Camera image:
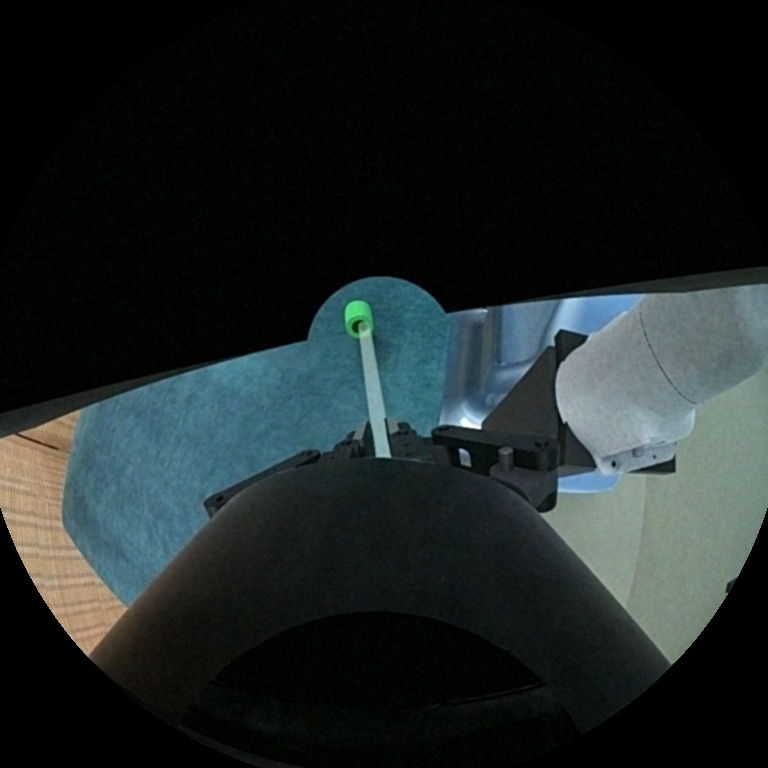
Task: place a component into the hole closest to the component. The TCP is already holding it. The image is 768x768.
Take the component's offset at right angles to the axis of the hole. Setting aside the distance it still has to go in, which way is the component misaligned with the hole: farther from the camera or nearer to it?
Nearer

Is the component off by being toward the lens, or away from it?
Toward the lens, 8.0 mm.

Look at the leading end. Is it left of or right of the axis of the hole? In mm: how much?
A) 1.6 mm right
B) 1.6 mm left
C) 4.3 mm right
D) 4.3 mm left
C

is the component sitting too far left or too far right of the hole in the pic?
too far right

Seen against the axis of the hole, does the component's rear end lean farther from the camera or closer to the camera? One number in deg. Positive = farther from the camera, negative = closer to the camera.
0

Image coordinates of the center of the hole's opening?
(359, 326)

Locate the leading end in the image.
(364, 326)

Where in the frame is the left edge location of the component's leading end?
(358, 326)

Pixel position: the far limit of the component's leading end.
(364, 330)

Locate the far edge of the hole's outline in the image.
(360, 333)

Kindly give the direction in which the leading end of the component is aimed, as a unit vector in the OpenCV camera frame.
[-0.14, -0.71, 0.69]

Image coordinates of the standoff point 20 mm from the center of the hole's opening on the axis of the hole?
(361, 338)

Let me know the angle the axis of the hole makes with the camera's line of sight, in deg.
33 degrees

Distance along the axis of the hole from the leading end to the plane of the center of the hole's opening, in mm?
12.1 mm

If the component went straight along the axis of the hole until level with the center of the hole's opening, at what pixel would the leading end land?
(363, 319)

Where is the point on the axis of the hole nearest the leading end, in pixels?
(360, 333)
